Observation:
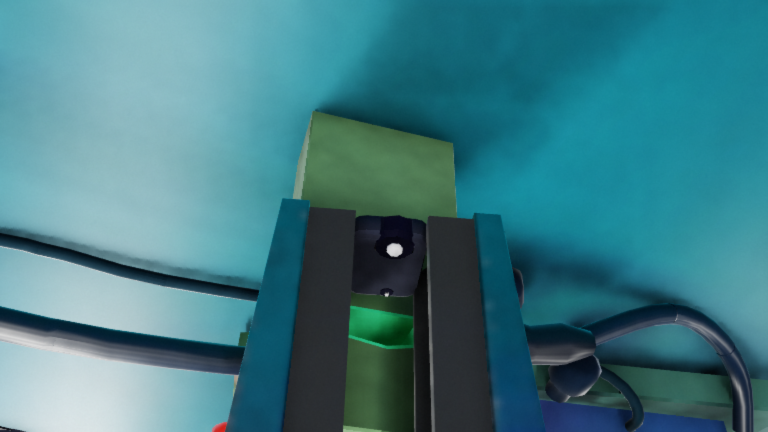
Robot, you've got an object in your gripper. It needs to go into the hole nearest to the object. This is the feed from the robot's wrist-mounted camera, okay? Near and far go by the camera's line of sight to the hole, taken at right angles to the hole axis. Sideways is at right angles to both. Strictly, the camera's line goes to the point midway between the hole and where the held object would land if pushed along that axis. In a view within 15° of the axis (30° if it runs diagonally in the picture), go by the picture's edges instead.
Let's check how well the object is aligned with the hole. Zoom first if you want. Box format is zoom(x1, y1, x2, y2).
zoom(240, 170, 460, 390)
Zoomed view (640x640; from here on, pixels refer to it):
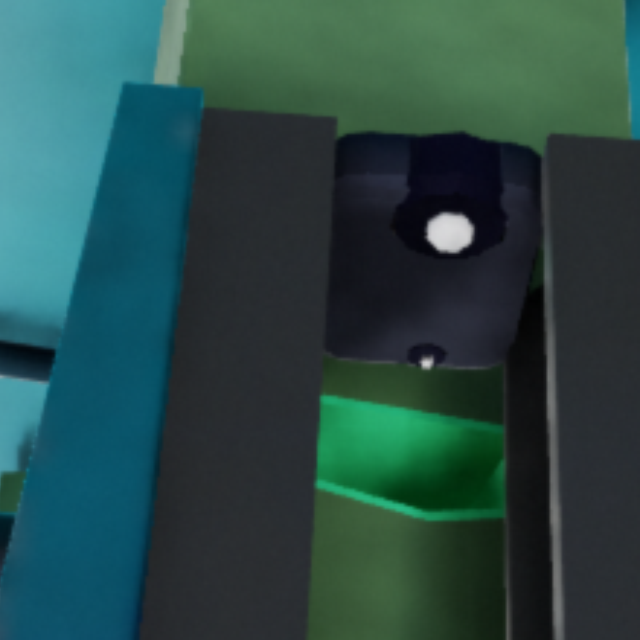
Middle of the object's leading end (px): x=409, y=346
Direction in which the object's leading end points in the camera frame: [-0.10, 0.63, 0.77]
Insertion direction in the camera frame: [-0.29, 0.59, 0.76]
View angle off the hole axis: 32 degrees
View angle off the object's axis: 34 degrees
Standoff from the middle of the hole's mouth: 5.4 mm
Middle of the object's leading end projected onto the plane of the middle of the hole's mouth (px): x=385, y=388
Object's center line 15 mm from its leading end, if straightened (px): x=482, y=214

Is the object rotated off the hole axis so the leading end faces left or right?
Right

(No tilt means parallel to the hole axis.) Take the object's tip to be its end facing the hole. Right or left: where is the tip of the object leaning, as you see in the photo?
right

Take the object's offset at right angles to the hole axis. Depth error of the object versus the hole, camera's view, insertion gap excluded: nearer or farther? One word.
farther

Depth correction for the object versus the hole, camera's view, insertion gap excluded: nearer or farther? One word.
nearer

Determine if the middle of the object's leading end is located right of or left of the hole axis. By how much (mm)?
Left, 3.8 mm

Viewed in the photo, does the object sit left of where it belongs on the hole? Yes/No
Yes
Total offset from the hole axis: 5.5 mm
